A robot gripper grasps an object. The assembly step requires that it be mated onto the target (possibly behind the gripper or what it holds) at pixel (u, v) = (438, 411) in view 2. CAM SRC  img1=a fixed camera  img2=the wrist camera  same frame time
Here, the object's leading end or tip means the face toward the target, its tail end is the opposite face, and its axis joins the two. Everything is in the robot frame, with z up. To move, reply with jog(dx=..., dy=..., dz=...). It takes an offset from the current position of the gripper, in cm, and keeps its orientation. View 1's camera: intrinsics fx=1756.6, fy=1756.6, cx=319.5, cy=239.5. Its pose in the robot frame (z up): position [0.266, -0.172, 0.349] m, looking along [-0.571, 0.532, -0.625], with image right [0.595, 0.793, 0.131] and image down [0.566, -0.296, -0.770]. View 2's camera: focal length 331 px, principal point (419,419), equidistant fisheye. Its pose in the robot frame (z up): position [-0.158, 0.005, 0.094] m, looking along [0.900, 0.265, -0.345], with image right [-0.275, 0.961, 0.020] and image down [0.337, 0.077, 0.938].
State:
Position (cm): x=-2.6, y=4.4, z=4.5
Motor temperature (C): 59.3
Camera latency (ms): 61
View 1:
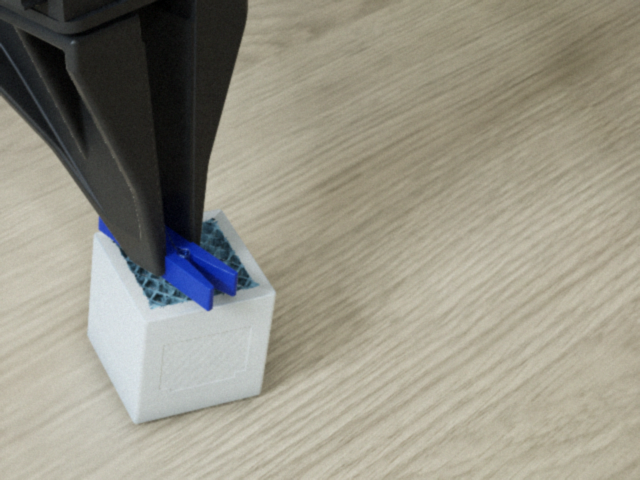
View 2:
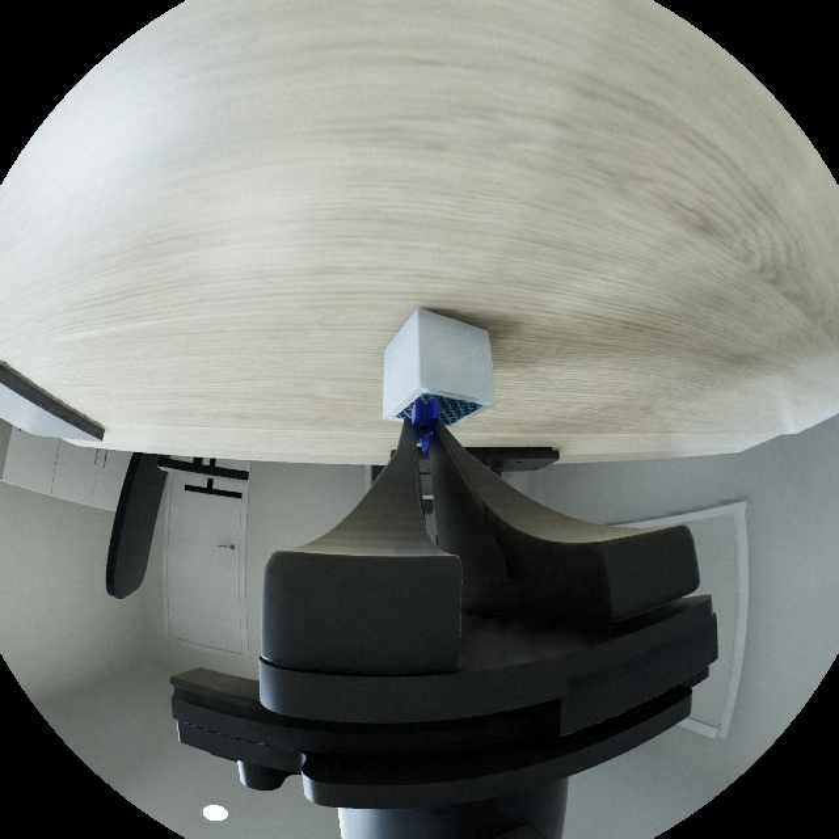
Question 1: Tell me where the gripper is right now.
x=-2.6, y=4.4, z=4.5
